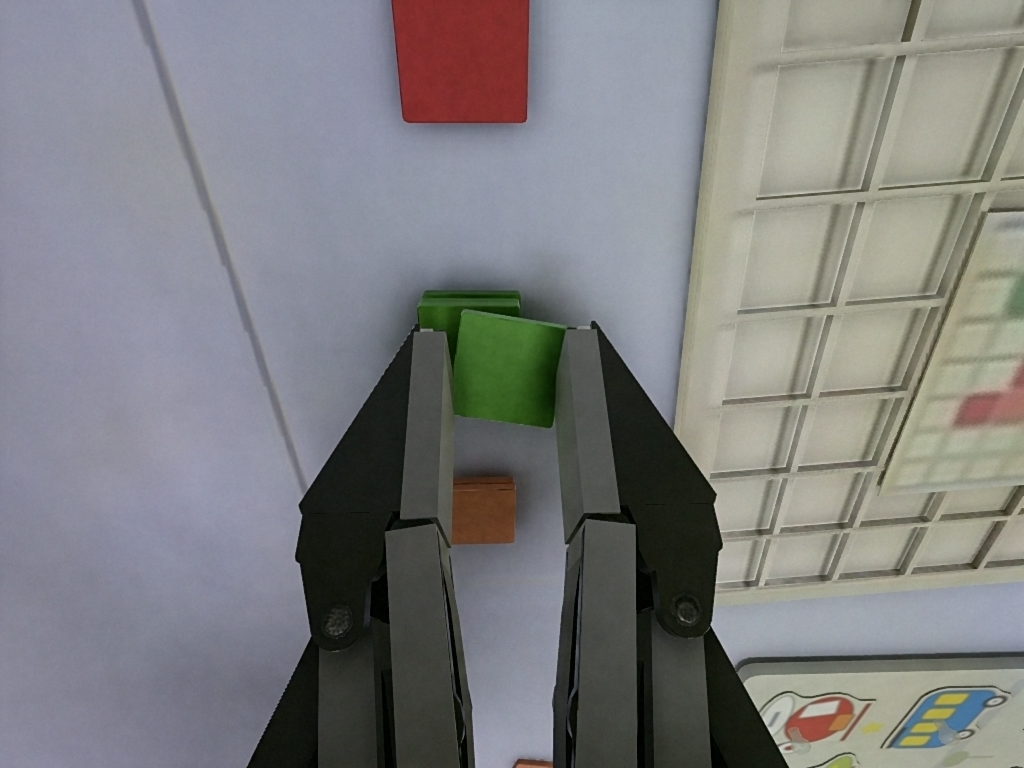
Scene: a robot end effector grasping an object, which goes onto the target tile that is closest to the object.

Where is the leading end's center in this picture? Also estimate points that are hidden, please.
x=508, y=369

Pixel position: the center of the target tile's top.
x=469, y=351

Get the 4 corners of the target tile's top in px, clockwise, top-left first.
x=416, y=305, x=520, y=305, x=517, y=392, x=423, y=393

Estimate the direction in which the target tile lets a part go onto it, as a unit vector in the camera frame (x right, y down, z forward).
[-0.04, -0.52, 0.85]

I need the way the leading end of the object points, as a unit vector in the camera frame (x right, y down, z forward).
[-0.04, -0.43, 0.90]

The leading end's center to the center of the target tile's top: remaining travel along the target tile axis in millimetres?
15 mm

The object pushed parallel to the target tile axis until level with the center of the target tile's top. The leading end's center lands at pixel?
x=506, y=341

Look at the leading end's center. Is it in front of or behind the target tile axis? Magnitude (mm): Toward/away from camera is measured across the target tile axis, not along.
in front, 3 mm

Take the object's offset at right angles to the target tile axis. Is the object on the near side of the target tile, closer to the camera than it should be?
Yes

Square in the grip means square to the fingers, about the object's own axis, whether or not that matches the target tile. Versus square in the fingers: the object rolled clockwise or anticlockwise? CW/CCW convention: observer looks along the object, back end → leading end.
clockwise

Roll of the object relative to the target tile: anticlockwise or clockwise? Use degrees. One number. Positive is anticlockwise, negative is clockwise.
-9.5

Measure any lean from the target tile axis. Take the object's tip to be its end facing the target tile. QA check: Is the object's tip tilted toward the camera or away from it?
The tip is tilted 6.4° away from the camera.

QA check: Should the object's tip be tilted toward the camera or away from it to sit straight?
The tip should be tilted 6.4° toward the camera.
